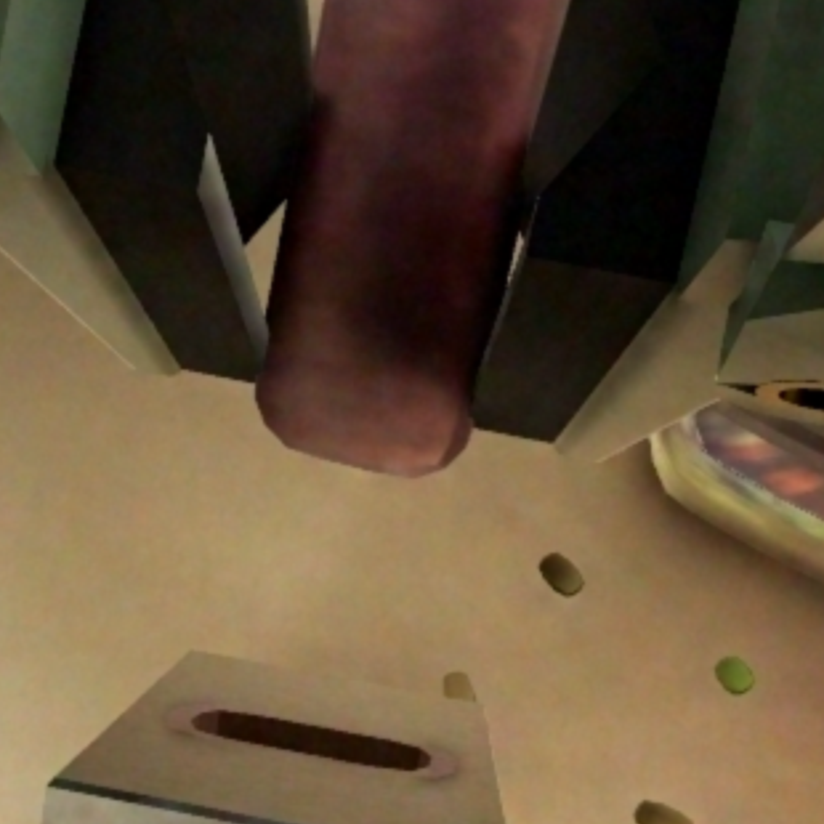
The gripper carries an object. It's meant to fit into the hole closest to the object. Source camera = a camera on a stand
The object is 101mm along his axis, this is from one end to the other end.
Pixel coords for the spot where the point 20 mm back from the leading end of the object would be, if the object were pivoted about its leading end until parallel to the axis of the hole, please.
(403, 217)

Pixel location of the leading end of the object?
(357, 468)

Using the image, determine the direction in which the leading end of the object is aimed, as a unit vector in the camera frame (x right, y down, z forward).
[-0.18, 0.95, 0.24]

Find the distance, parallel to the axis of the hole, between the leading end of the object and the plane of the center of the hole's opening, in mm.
24.0 mm

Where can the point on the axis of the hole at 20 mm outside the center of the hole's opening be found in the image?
(352, 515)

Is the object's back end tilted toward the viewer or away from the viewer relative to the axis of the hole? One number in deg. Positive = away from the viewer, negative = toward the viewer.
-0.4

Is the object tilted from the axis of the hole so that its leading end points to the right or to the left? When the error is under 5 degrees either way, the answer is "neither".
neither

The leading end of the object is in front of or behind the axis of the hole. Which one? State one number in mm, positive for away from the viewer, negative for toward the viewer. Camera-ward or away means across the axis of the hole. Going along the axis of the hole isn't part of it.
-2.6

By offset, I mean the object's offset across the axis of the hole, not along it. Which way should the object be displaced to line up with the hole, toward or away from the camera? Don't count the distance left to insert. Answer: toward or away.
away

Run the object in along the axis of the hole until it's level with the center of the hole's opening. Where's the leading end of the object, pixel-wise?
(307, 745)

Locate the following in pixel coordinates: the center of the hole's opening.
(311, 739)

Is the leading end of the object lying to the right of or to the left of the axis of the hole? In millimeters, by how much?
0.3 mm left

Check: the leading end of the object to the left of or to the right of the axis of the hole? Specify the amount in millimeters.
0.3 mm left

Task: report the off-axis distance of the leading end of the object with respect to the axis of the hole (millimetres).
2.6
